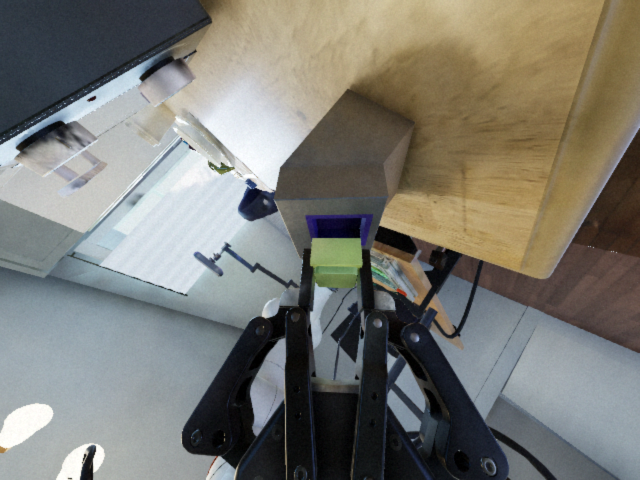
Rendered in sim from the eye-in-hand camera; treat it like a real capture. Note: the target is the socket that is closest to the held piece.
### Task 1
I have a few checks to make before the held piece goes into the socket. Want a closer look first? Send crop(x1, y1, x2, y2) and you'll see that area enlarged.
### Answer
crop(280, 200, 390, 310)
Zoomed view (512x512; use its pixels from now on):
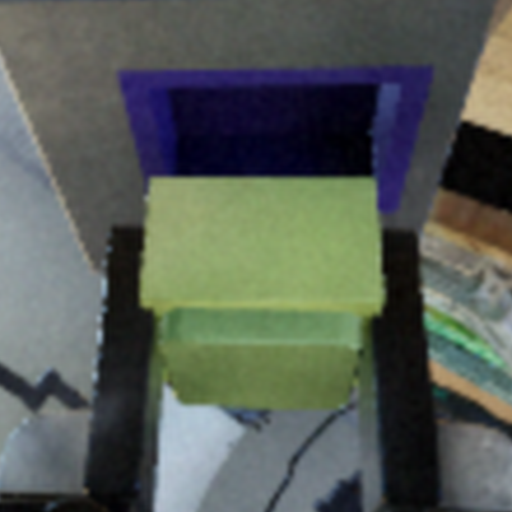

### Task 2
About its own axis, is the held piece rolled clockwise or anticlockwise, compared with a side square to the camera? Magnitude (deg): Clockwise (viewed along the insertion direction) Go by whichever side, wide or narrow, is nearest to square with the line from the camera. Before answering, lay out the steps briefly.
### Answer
Across its leading end, its midline runs from (160, 230) to (365, 232)
Square to the camera, that would run from (160, 230) to (365, 233)
So it's rolled about 0°
Answer: 0°

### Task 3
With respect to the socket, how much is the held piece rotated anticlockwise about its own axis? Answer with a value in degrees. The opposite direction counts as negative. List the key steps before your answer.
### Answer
Across its leading end, its midline runs from (160, 230) to (365, 232)
Matched to the socket, that would run from (160, 231) to (365, 232)
So it's rolled about 1° clockwise
Answer: -1

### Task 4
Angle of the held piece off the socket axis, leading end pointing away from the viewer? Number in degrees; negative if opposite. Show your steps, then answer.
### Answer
If it were straight, the held piece would be seen about 64° from end-on
It's seen about 61° from end-on
Its back end leans 64 - 61 = 3° toward the viewer, so its leading end points away from the viewer
Answer: 3
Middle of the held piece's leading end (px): (261, 231)
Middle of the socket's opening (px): (273, 150)
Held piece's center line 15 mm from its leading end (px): (260, 320)
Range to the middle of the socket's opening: 14.7 cm
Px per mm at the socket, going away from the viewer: 3.2
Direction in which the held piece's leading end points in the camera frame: [0.05, -0.85, 0.53]
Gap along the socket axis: 13.6 mm
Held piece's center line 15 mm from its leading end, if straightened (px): (261, 323)
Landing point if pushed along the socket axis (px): (261, 156)
